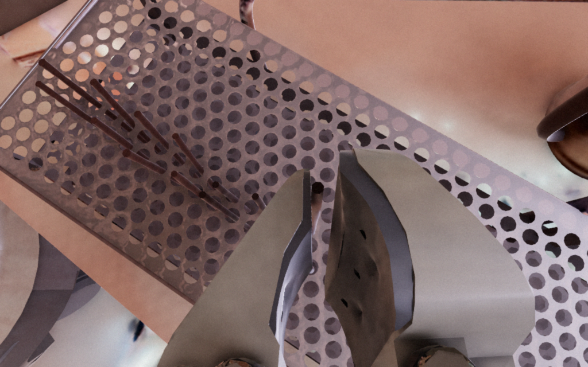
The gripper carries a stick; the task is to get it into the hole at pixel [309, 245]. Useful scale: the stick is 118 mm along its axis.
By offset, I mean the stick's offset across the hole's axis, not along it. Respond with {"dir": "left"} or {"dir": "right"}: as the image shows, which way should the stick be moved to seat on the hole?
{"dir": "left"}

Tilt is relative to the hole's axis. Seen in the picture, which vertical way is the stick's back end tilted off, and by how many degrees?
Down, 2°

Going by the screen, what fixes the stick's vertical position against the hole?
Bring it lower

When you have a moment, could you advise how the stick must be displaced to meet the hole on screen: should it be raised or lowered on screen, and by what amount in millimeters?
Lowered, 6.2 mm

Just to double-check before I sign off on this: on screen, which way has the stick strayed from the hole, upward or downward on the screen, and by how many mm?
Upward, 6.2 mm
